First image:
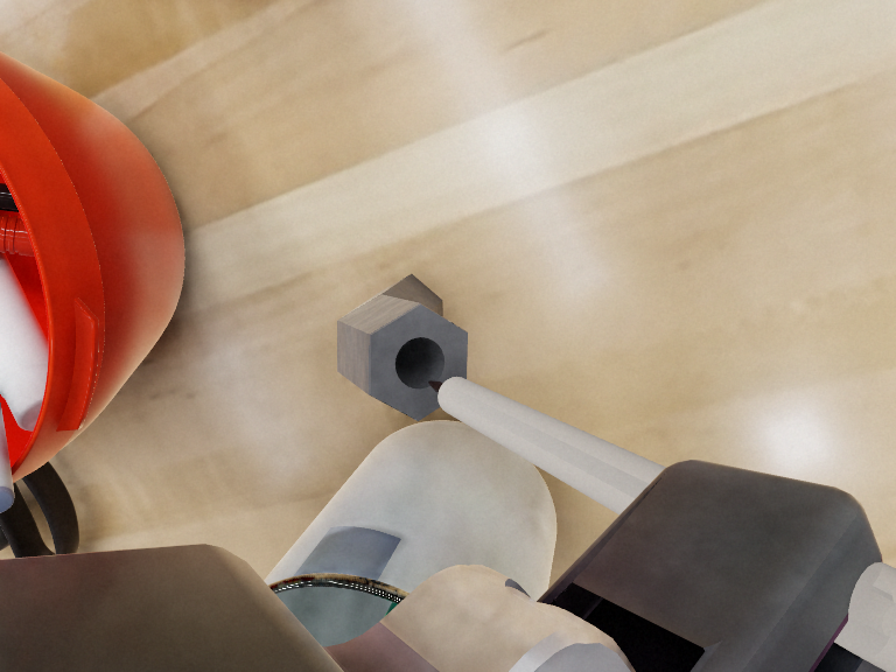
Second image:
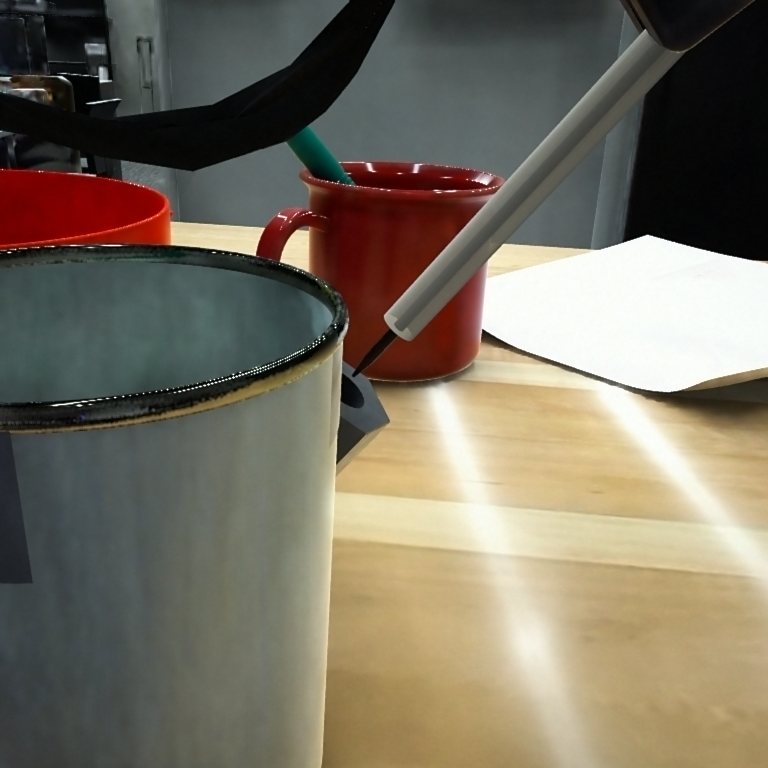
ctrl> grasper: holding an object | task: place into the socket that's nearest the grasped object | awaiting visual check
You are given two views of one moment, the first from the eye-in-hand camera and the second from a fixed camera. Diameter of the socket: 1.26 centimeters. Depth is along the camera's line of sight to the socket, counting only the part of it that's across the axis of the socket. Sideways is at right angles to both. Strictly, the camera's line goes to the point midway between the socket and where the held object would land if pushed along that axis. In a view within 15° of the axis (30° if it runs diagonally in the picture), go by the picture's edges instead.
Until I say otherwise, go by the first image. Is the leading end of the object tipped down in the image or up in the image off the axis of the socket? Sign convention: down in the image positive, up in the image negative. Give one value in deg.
0

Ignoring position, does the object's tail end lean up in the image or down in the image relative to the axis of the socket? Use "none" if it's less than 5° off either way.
none

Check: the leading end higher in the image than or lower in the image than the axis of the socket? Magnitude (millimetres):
Lower, 3.0 mm

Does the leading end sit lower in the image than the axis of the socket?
Yes

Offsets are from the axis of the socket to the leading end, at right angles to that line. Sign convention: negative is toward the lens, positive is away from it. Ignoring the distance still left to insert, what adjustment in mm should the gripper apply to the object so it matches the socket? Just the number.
-2.2
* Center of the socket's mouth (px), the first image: (420,363)
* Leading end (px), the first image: (430,382)
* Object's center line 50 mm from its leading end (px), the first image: (532,435)
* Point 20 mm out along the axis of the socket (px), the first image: (451,377)
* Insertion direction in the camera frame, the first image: [-0.37, -0.12, 0.92]
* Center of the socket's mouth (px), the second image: (343,388)
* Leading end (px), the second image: (352,376)
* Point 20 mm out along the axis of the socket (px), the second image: (398,328)
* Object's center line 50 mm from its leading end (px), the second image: (506,210)
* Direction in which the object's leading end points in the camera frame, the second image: [-0.64, 0.66, 0.39]
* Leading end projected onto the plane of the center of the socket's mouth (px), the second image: (338,392)
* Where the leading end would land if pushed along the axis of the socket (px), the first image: (422,378)

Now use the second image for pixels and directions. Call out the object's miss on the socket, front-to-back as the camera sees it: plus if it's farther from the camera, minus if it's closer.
-3.7 mm

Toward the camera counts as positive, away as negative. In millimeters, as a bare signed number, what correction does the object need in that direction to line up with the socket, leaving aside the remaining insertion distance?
-3.7
